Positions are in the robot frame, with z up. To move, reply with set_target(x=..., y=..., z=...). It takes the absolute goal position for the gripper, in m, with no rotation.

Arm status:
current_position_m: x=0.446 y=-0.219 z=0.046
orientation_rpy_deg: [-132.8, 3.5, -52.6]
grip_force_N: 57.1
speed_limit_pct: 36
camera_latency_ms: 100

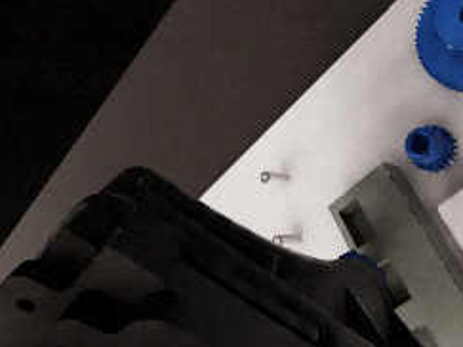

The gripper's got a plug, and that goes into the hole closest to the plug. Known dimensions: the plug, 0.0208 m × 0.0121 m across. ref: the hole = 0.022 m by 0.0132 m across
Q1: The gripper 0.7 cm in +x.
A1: set_target(x=0.453, y=-0.219, z=0.046)
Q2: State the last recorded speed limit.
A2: 36%
